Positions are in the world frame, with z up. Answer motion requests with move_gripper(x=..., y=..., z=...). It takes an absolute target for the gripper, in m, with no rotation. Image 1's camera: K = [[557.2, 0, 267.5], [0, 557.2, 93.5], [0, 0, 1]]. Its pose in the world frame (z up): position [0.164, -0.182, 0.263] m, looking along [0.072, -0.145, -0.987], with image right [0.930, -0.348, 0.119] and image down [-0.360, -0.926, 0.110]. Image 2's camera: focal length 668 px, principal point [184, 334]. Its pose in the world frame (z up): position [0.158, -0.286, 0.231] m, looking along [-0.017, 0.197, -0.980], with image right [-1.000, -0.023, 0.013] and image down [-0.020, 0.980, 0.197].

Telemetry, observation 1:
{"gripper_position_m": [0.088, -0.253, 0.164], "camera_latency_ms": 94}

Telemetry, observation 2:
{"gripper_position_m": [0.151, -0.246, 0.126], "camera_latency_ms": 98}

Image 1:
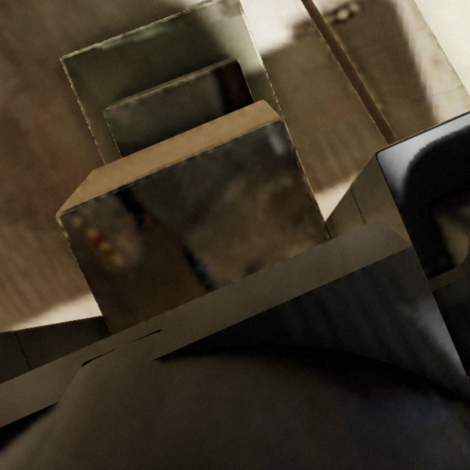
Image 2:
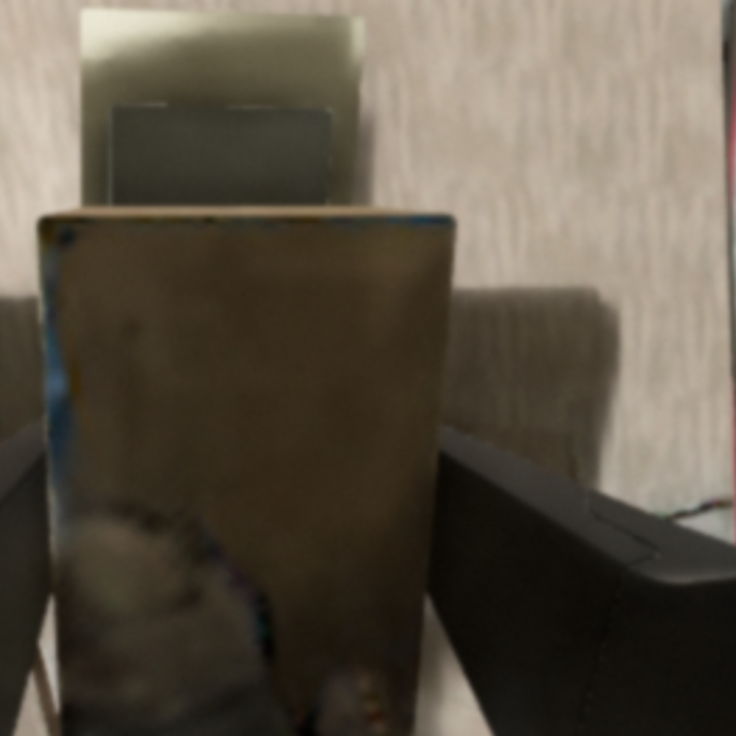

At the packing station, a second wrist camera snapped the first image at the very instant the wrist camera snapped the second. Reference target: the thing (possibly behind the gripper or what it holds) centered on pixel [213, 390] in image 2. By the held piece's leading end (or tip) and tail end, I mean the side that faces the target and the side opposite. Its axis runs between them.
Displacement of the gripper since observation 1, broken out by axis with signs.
[0.063, 0.007, -0.038]

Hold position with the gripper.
move_gripper(x=0.151, y=-0.246, z=0.126)

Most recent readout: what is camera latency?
98 ms
